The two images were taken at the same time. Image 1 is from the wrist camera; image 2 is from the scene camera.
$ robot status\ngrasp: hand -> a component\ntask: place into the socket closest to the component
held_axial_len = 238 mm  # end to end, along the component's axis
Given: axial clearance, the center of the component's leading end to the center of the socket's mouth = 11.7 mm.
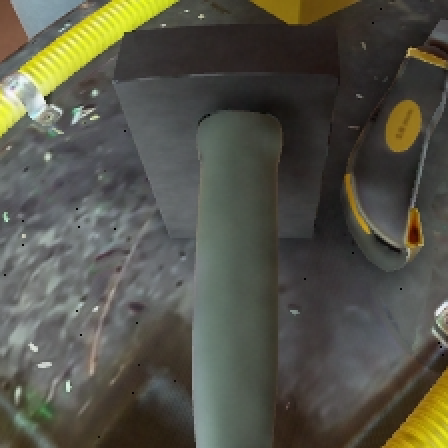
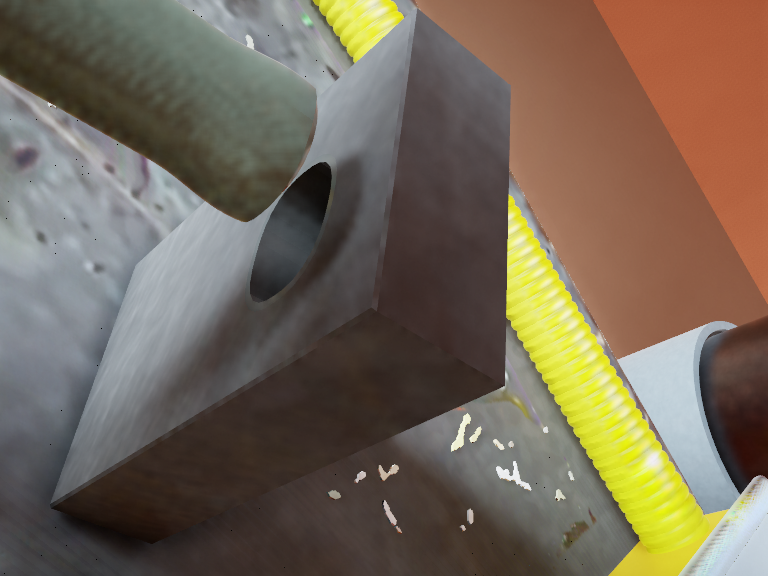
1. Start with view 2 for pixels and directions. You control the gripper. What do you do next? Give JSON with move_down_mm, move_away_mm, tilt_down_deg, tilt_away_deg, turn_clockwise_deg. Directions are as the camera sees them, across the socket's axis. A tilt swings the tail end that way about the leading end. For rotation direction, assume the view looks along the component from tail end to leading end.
{"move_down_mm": 9.8, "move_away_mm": 12.0, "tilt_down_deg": 0, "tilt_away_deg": 0, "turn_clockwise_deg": 0}
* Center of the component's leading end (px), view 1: (240, 127)
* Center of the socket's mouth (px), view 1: (239, 130)
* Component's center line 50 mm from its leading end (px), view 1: (235, 267)
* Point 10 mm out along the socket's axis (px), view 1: (238, 151)
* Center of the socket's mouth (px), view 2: (290, 230)
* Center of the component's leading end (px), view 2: (284, 158)
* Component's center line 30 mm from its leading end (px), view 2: (113, 49)
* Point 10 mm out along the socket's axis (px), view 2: (243, 202)
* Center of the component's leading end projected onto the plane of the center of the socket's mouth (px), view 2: (342, 195)
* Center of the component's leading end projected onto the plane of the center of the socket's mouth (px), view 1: (242, 101)
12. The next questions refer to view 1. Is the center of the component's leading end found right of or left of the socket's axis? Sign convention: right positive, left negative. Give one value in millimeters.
0.4
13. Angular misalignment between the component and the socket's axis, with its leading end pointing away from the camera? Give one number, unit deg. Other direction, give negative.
0
